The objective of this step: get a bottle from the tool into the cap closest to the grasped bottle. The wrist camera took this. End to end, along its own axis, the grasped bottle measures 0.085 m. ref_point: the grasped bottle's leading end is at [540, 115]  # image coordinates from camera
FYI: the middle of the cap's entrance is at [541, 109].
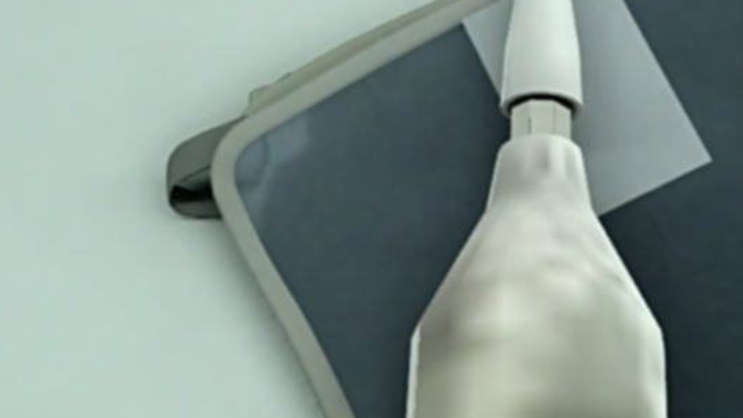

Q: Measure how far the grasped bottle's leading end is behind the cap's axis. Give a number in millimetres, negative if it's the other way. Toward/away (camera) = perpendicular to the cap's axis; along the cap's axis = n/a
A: -0.1

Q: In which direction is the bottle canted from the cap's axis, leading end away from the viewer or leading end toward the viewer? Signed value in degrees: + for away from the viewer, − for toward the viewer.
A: 8

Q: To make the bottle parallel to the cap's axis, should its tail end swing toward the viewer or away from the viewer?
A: Away

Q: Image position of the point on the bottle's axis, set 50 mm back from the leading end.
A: [537, 360]

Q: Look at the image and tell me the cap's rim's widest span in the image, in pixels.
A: 69 px

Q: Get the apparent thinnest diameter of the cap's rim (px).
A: 29 px

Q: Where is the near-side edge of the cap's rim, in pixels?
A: [541, 94]

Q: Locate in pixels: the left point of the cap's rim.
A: [506, 108]

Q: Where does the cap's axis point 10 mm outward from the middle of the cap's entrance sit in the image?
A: [540, 157]

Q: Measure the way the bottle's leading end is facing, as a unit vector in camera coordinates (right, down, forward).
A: [0.05, -0.86, 0.51]

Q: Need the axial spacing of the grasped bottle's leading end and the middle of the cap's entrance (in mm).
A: 1.4 mm

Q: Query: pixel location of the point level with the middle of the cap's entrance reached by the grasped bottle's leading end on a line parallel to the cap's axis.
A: [540, 109]

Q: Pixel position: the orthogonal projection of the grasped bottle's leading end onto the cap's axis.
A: [541, 116]
